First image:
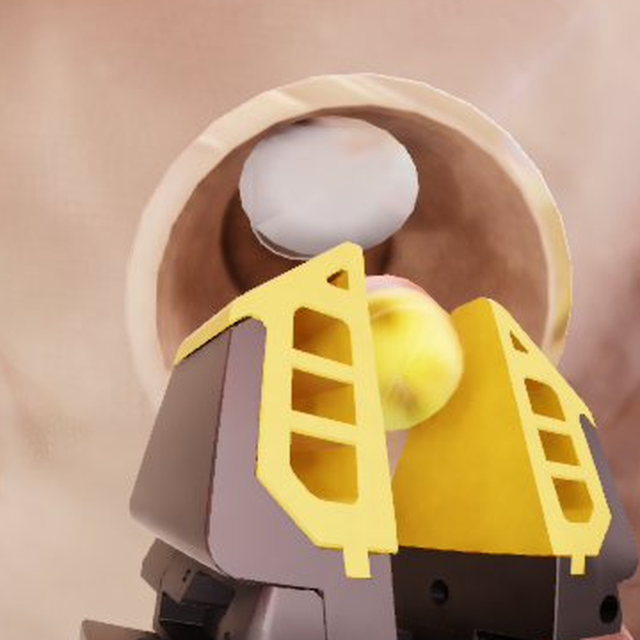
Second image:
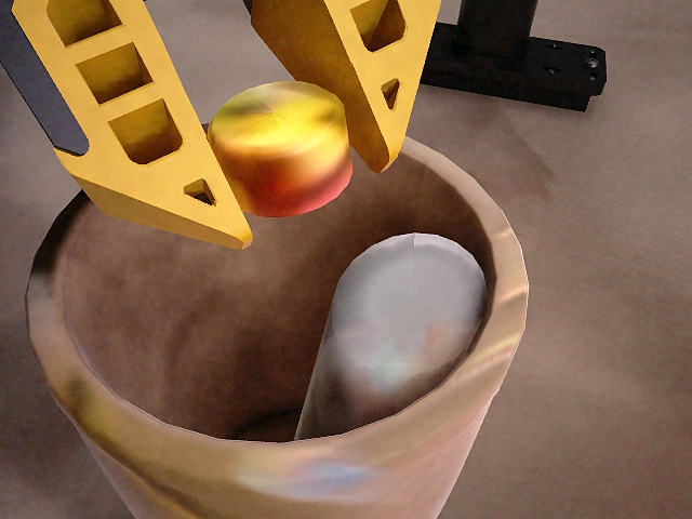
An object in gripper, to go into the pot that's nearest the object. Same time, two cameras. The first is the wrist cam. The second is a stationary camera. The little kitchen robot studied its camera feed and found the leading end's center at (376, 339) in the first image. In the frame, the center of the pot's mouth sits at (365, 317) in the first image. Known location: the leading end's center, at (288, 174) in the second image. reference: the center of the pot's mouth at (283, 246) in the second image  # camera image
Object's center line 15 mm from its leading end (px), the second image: (275, 120)
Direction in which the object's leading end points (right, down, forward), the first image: [-0.32, -0.25, 0.91]
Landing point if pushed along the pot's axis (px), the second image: (291, 244)
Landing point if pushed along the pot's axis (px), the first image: (358, 313)
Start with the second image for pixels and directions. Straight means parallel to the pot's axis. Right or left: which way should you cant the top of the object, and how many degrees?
Right, 8 degrees
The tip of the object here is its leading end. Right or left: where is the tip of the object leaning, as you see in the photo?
right
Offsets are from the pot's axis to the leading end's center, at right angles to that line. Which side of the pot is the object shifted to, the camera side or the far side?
The far side, 0.7 mm.
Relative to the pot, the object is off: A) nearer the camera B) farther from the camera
B
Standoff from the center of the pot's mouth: 23.3 mm
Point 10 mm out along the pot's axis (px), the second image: (281, 218)
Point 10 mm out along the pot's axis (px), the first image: (373, 327)
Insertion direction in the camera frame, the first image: [-0.27, -0.12, 0.96]
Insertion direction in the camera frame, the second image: [-0.03, 0.69, 0.72]
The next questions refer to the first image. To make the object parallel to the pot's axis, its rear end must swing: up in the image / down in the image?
Up
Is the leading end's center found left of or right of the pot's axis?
Left
